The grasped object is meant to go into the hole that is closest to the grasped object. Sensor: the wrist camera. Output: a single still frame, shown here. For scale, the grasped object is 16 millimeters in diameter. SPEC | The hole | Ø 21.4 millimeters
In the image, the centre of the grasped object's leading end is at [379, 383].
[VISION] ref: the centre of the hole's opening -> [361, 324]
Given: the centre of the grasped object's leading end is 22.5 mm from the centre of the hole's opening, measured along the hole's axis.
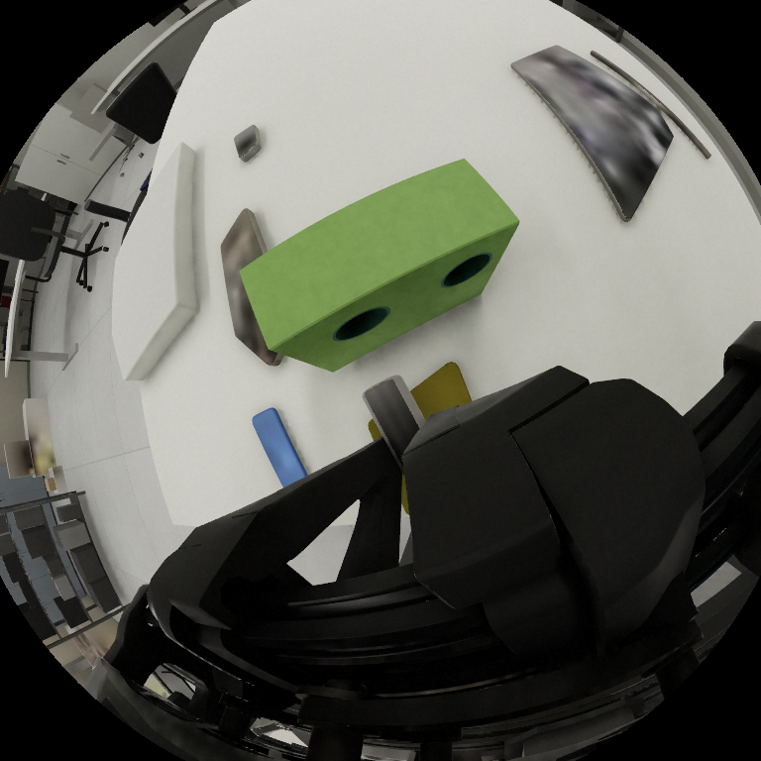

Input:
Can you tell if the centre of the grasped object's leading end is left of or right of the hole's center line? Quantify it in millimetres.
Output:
4.1 mm left
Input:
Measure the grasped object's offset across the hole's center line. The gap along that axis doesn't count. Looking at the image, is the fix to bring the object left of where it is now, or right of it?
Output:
The fix is to bring it right.
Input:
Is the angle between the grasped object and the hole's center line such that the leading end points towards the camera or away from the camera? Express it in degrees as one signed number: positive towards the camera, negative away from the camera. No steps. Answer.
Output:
2
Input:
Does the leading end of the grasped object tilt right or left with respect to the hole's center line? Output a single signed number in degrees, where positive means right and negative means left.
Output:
-1
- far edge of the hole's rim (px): [365, 332]
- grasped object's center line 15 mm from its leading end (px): [399, 420]
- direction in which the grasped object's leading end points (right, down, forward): [-0.47, -0.88, 0.09]
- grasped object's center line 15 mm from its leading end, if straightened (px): [399, 420]
